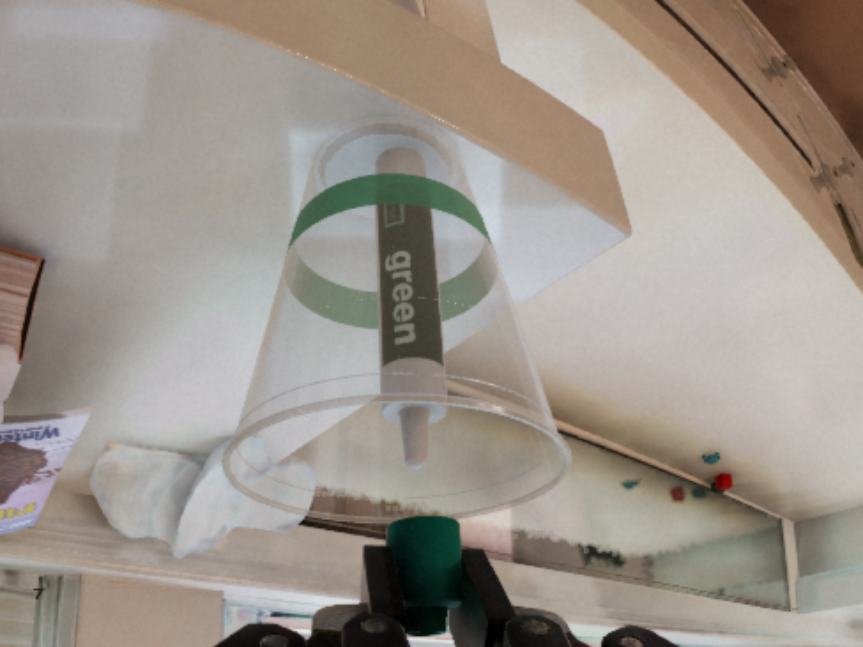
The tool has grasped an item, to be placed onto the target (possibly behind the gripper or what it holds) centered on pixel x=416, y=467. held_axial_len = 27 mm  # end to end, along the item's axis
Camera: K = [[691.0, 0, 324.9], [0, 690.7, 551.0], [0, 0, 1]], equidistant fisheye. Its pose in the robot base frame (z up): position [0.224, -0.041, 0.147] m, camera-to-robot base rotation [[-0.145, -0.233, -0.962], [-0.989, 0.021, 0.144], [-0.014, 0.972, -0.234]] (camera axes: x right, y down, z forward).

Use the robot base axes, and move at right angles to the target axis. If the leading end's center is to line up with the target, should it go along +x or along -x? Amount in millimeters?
2.7 mm -x
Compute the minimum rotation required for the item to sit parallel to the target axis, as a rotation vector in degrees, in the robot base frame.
[0, -1, 0]
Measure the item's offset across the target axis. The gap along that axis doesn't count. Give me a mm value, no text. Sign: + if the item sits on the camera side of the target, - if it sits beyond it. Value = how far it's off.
2.7
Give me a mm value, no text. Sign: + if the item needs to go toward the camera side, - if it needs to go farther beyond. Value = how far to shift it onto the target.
-2.7
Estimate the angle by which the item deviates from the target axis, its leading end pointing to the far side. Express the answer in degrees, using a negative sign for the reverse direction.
1
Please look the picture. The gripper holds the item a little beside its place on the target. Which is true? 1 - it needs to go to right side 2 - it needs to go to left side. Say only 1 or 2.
2
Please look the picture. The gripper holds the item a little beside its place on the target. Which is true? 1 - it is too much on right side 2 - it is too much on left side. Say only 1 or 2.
1
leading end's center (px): (422, 524)
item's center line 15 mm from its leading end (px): (423, 583)
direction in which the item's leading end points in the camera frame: [0.02, -0.97, 0.25]
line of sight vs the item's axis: 73 deg
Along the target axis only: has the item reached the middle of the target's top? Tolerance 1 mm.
no
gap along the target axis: 16.2 mm
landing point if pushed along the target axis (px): (421, 463)
